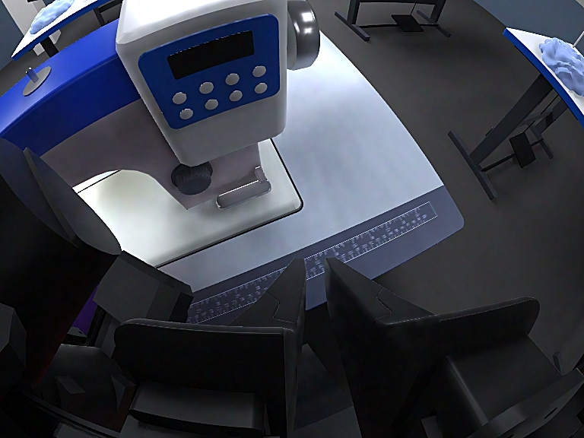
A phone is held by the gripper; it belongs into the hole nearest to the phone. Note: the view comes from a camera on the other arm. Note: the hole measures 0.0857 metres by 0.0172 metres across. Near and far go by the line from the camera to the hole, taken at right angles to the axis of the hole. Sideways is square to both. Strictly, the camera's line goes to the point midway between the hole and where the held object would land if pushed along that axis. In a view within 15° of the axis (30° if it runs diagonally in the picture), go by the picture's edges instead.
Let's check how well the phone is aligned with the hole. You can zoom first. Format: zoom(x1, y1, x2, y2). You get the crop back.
zoom(20, 290, 150, 420)
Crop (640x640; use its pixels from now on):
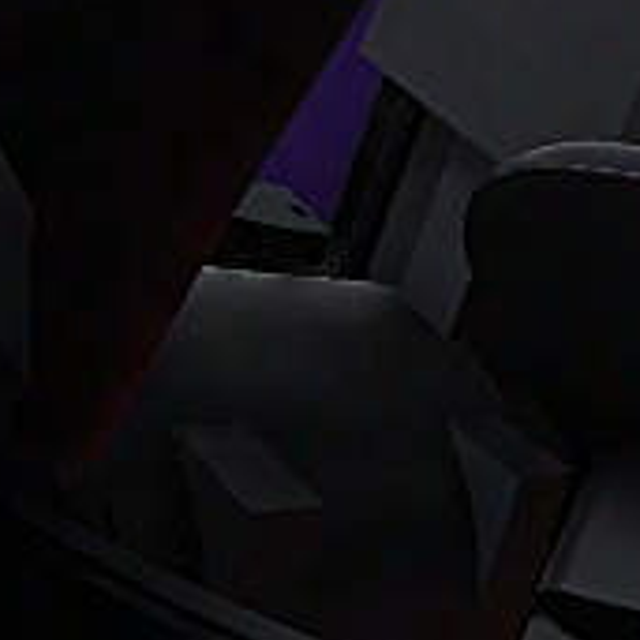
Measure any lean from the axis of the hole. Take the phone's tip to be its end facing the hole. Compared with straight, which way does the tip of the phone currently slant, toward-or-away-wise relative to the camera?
Toward the camera
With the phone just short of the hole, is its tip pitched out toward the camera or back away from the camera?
Out toward the camera
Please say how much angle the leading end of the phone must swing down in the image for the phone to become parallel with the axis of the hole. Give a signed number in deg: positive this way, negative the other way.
-2
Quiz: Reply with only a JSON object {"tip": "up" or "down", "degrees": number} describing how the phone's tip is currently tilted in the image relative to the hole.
{"tip": "down", "degrees": 2}
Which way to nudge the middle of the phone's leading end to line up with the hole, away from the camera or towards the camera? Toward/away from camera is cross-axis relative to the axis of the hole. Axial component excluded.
away
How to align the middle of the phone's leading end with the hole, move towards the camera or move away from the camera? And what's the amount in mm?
away, 8.2 mm
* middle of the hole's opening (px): (359, 217)
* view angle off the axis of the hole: 57 deg
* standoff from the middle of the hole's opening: 6.6 mm
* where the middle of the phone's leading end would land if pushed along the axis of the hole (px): (346, 197)
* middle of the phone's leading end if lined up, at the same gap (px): (380, 233)
